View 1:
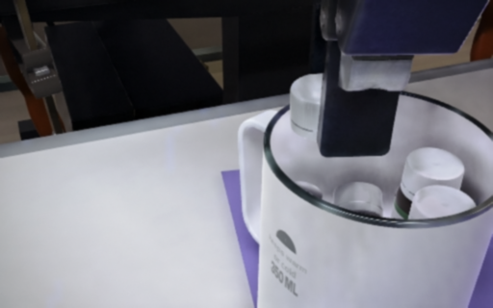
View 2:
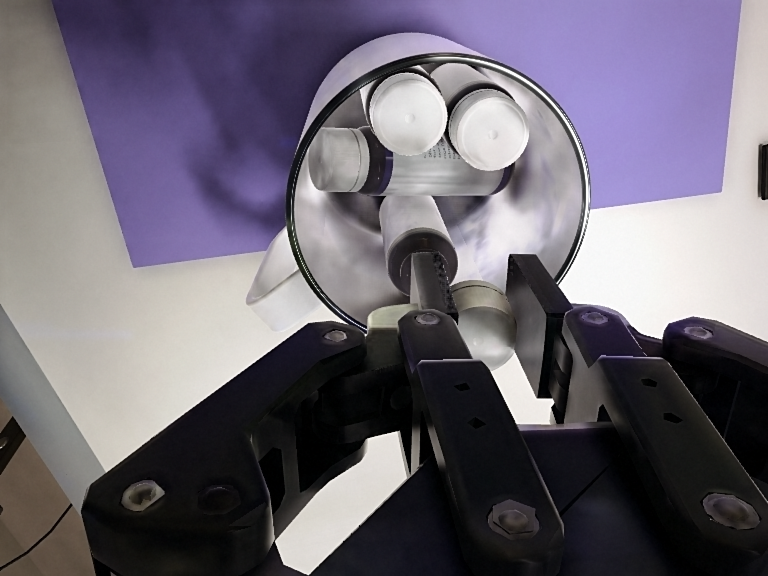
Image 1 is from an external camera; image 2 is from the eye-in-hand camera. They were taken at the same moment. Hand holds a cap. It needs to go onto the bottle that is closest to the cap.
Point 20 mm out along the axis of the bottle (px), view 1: (304, 149)
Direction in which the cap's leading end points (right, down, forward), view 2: [-0.04, -0.48, 0.87]
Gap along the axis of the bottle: 35.3 mm
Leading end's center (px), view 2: (470, 314)
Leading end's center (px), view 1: (323, 123)
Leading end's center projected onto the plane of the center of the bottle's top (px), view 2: (451, 264)
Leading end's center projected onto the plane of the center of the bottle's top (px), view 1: (314, 208)
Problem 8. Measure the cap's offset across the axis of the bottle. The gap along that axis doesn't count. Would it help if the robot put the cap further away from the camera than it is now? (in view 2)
Yes
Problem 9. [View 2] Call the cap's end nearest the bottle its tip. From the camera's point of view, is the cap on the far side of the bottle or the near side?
The near side
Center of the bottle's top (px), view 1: (300, 194)
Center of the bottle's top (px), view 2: (426, 277)
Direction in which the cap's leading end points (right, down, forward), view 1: [0.07, 0.82, 0.56]
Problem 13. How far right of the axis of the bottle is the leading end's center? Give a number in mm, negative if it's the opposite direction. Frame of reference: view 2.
8.9
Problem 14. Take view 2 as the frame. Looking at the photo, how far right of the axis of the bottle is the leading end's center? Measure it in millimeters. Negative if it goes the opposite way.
8.9
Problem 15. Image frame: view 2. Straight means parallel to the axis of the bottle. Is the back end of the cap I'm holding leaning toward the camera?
No.
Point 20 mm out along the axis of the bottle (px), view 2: (433, 303)
